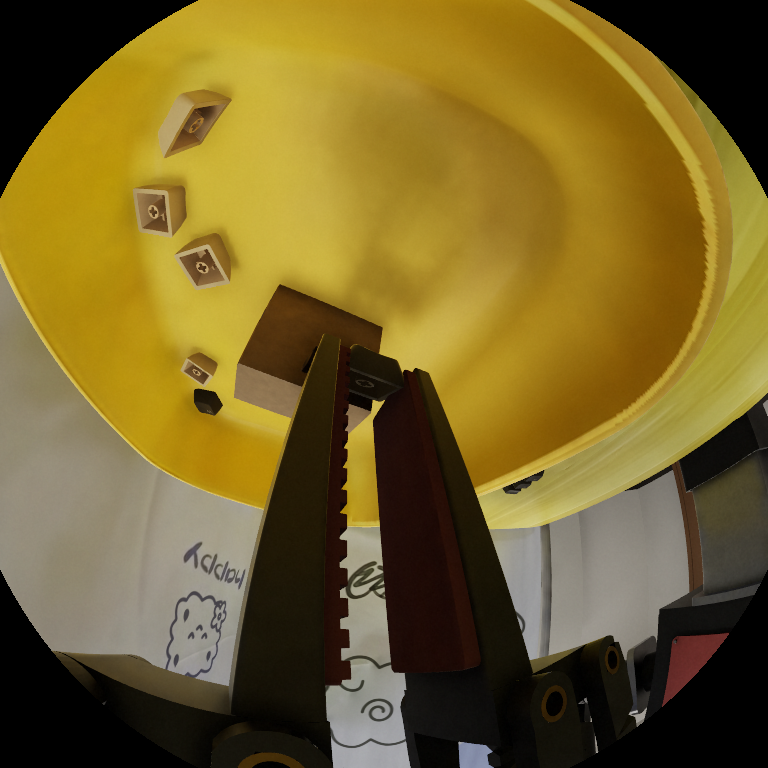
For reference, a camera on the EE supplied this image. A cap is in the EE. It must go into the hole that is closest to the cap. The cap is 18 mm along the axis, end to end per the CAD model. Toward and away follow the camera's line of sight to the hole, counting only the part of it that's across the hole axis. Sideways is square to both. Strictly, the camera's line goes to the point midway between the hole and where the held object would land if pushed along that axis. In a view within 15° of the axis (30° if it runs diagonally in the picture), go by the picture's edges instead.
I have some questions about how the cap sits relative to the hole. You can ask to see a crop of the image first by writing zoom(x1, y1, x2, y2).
zoom(260, 280, 460, 480)
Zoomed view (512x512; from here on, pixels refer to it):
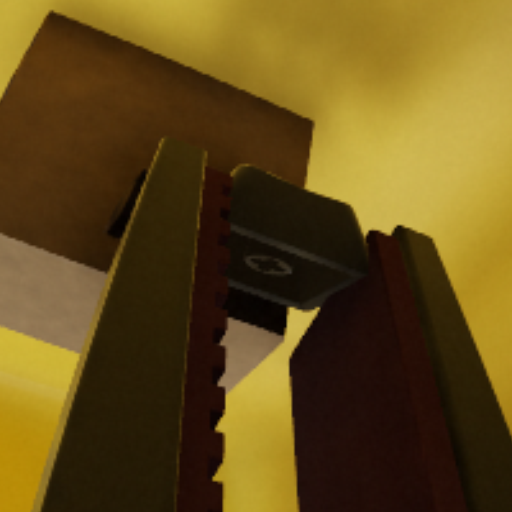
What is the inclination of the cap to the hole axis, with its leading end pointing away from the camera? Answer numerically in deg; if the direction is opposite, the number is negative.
17
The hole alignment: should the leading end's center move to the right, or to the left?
left
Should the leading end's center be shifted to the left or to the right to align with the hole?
left
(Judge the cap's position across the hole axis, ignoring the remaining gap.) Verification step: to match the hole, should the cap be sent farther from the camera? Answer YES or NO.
YES
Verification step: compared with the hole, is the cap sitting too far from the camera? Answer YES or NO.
NO
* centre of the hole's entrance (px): [187, 224]
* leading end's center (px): [249, 253]
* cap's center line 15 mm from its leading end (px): [295, 219]
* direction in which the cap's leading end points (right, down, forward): [-0.40, 0.22, 0.89]
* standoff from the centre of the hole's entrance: 3.8 mm
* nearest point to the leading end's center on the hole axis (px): [198, 208]
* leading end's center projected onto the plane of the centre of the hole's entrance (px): [237, 268]
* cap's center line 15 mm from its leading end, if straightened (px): [306, 183]
